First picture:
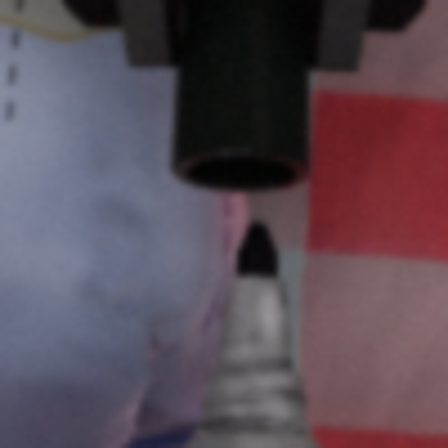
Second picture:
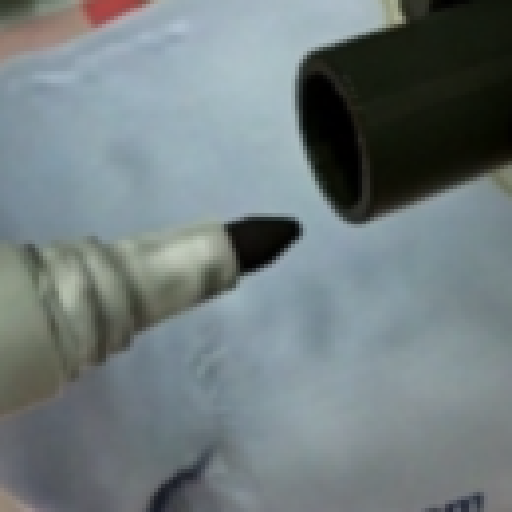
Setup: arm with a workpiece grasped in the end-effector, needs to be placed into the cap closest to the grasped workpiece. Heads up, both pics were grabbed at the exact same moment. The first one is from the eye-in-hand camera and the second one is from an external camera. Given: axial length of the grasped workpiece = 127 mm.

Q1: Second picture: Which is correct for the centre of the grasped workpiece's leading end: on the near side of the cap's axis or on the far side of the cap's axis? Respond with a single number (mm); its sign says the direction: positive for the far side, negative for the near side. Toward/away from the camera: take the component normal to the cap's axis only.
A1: +3.8

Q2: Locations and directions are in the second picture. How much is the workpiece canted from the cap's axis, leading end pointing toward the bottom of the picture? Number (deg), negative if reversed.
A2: +1
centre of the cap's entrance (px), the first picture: [241, 173]
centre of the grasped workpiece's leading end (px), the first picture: [257, 222]
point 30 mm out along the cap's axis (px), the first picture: [237, 427]
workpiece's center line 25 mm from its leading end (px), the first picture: [254, 425]
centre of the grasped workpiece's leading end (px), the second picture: [299, 226]
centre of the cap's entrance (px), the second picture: [332, 141]
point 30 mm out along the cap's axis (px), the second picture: [26, 251]
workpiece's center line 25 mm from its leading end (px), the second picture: [52, 313]
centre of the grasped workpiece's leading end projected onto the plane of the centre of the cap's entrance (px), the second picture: [339, 212]
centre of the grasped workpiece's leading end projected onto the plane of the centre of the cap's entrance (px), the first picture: [258, 191]

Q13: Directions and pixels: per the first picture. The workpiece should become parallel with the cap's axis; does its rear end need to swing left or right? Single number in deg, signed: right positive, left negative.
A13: 0

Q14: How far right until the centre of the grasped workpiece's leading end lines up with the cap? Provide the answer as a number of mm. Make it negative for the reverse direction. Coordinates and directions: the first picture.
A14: -2.0

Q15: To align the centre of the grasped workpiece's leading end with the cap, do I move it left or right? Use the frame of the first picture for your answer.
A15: left

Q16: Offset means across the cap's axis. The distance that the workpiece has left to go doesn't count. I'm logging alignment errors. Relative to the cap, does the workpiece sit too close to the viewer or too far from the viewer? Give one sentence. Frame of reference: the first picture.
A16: It sits too far from the viewer.

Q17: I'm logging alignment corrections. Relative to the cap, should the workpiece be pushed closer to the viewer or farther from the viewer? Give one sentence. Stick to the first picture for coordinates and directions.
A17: It should be pushed closer to the viewer.
